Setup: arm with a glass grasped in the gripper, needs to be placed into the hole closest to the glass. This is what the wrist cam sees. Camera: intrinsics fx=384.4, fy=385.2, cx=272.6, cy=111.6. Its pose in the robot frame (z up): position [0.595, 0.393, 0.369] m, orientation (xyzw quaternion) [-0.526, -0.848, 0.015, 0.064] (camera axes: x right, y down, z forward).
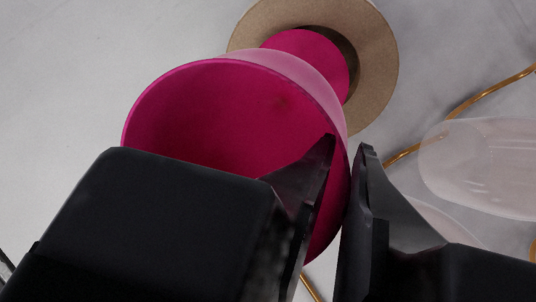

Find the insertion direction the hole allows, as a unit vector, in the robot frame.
[-0.56, -0.12, -0.82]
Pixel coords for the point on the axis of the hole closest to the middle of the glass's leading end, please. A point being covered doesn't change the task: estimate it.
(310, 83)
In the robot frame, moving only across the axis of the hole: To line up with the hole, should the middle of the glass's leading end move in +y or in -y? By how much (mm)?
9.8 mm +y
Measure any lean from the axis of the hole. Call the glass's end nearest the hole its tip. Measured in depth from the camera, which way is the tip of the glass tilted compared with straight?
Away from the camera
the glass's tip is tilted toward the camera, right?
no
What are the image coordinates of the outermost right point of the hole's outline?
(360, 72)
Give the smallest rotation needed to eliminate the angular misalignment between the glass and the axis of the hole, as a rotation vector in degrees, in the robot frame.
[-11, 7, 6]
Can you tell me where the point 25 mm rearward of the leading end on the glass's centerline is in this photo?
(292, 87)
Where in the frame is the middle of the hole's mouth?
(310, 73)
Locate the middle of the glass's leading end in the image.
(297, 80)
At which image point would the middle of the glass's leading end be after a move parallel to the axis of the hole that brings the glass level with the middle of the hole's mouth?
(297, 71)
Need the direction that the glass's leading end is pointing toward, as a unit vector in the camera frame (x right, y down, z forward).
[0.21, -0.28, 0.94]
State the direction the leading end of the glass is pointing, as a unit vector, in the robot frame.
[-0.45, 0.10, -0.88]
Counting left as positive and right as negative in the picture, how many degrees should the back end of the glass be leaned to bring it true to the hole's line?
-8°
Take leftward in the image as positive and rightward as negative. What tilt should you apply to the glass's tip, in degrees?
8°
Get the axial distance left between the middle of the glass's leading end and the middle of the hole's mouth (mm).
18.4
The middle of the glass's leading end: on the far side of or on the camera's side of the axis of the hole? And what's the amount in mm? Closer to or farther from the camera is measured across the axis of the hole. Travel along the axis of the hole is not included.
2.4 mm to the camera's side
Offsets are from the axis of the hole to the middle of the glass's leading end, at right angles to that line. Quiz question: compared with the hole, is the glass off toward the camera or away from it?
Toward it
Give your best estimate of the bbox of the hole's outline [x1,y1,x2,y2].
[261, 25, 360, 116]
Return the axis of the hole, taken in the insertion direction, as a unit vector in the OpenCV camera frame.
[0.06, -0.48, 0.88]
